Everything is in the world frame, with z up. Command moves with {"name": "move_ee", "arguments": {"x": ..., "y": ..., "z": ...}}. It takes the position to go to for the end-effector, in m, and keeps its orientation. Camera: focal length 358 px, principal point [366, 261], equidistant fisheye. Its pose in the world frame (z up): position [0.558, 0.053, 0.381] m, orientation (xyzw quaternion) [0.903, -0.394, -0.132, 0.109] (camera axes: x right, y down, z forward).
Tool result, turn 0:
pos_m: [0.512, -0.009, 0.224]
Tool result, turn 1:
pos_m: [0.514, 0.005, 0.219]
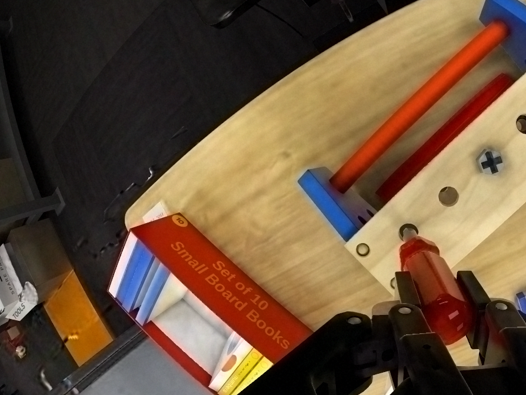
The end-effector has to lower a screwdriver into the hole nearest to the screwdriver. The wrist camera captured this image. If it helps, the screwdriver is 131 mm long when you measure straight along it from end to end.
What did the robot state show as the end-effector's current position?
[0.514, 0.005, 0.219]

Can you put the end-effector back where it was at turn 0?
{"name": "move_ee", "arguments": {"x": 0.512, "y": -0.009, "z": 0.224}}

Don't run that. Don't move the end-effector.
{"name": "move_ee", "arguments": {"x": 0.514, "y": 0.005, "z": 0.219}}
